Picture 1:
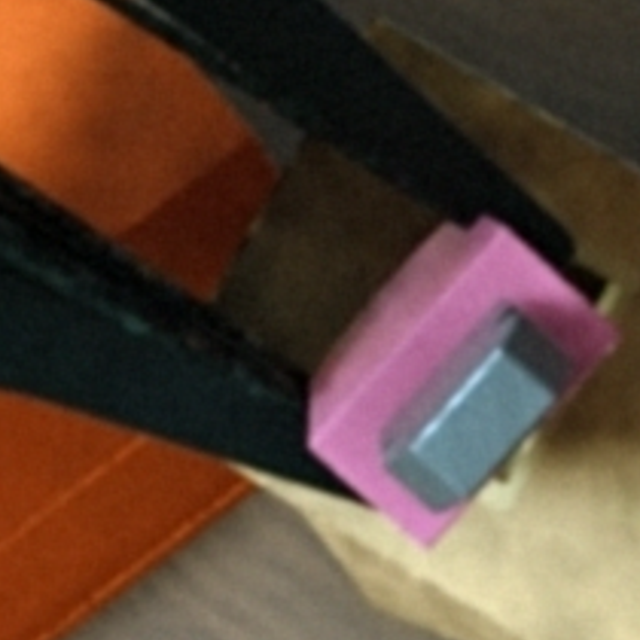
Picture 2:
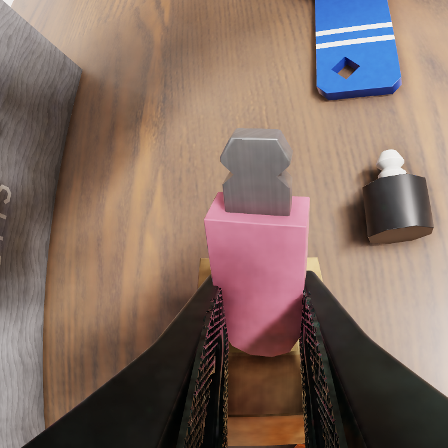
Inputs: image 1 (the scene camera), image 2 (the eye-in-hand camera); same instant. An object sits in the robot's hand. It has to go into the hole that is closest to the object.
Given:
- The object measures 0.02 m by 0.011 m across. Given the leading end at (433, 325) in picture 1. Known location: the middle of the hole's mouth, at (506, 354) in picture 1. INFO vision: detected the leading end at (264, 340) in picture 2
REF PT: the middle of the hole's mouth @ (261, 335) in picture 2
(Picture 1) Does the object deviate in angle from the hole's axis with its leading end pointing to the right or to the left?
left
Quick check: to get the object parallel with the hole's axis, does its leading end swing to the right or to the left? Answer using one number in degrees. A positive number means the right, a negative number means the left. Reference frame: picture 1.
7
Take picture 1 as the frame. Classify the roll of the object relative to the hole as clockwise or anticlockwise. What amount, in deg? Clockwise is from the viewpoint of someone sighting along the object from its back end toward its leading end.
12 degrees clockwise
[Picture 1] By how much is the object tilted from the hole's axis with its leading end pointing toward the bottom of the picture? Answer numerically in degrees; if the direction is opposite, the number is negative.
0
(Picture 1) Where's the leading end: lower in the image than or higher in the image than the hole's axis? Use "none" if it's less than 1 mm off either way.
higher
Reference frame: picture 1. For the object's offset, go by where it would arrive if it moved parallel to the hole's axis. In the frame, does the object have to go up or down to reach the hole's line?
It has to go down in the frame.
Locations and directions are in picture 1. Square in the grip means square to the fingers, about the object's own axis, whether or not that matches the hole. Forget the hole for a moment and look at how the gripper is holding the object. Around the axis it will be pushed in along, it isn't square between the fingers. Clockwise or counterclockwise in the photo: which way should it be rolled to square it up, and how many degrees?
counterclockwise, 10 degrees
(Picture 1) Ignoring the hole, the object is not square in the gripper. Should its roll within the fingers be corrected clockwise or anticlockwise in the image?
Anticlockwise
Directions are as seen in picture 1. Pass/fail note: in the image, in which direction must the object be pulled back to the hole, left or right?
Right
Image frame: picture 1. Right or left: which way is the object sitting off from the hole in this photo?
left
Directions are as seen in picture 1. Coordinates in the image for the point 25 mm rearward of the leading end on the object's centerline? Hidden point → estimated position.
(450, 358)
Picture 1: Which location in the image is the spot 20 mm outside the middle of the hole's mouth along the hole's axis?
(499, 380)
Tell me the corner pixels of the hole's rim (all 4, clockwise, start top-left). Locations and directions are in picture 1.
(508, 221), (622, 289), (505, 486), (391, 418)
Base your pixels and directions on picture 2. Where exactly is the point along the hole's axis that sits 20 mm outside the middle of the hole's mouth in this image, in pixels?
(263, 294)
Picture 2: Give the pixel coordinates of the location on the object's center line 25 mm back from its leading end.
(261, 274)
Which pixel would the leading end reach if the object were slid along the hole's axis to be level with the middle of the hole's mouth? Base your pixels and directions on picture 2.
(263, 355)
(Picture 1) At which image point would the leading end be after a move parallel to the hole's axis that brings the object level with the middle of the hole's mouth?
(439, 316)
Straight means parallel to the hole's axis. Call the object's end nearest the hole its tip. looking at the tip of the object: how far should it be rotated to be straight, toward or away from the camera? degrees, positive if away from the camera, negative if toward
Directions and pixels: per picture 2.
+6°
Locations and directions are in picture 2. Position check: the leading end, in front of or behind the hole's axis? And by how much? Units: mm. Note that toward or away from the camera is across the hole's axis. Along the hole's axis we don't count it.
7.0 mm in front
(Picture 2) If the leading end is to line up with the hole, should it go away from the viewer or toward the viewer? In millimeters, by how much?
7.0 mm away
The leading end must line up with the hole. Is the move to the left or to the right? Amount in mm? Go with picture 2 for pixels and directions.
0.9 mm left
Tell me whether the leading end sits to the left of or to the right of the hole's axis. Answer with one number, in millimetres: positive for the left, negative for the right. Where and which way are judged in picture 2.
-0.9
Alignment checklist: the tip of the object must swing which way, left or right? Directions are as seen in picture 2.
left
